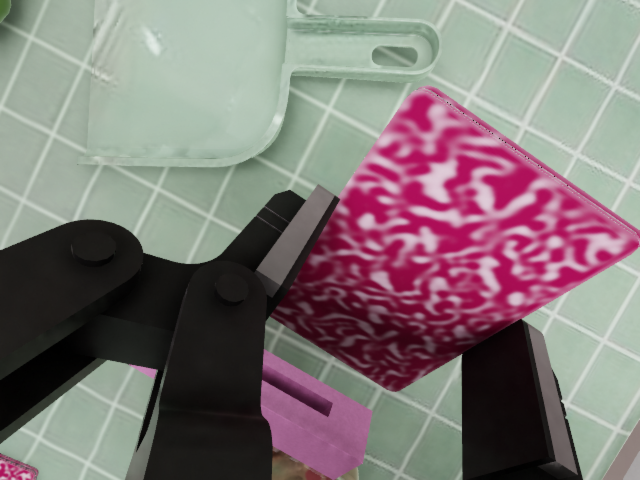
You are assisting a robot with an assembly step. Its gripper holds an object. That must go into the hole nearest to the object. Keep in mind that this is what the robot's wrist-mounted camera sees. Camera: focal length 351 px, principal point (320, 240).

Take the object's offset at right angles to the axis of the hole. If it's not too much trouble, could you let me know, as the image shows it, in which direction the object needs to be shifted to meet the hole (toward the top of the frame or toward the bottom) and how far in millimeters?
Toward the top of the frame, 15.2 mm
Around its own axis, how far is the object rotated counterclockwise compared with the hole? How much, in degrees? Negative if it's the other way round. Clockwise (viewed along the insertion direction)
0
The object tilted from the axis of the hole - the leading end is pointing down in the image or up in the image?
up
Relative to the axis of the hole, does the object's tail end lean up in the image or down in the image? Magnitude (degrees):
3° down
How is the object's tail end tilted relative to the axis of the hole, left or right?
right
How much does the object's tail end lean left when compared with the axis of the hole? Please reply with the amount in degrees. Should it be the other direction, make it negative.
-3
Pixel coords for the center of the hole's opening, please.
(275, 378)
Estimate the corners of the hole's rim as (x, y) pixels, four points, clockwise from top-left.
(224, 341), (333, 403), (328, 417), (215, 353)
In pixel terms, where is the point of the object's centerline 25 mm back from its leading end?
(366, 317)
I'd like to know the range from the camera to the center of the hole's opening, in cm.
18.7 cm
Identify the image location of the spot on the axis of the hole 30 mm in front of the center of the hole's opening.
(298, 349)
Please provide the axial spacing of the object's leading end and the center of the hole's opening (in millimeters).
58.1
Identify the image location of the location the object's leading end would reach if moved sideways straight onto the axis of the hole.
(325, 314)
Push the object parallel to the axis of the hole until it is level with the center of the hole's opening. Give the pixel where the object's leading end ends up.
(274, 411)
